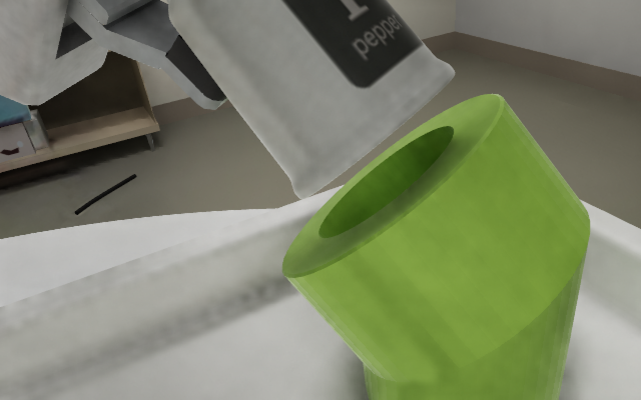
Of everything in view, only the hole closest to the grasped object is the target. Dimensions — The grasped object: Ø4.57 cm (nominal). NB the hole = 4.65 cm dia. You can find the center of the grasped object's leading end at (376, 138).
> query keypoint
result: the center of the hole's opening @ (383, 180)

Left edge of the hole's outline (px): (318, 233)
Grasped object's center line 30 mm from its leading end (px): (293, 37)
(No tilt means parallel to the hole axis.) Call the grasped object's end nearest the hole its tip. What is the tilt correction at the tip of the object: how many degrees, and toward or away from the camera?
5° away from the camera
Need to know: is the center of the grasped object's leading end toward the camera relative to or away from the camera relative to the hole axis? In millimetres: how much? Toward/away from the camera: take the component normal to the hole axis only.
Toward, 18.9 mm
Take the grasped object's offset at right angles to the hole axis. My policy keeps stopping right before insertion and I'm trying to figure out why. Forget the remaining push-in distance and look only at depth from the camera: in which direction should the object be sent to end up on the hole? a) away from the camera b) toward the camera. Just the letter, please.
a
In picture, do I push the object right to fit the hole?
No
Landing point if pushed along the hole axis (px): (410, 180)
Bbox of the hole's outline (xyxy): [318, 126, 453, 237]
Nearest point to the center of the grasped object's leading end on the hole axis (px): (353, 144)
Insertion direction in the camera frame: [0.64, 0.75, 0.16]
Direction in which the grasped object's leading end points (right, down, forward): [0.64, 0.76, 0.08]
